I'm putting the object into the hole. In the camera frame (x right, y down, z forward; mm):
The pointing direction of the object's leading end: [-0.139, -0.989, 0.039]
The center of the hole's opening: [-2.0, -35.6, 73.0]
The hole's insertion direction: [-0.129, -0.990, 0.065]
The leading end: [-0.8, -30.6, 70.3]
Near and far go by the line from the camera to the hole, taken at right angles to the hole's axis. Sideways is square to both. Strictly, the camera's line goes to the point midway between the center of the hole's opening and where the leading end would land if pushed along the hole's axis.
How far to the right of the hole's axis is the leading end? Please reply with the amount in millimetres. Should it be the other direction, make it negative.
0.6
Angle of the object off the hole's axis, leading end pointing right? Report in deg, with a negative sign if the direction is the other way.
-1
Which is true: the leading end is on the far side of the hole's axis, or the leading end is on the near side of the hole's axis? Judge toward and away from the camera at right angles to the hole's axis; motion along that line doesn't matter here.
Near side
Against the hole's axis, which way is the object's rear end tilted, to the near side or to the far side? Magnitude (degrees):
Far side, 1 deg
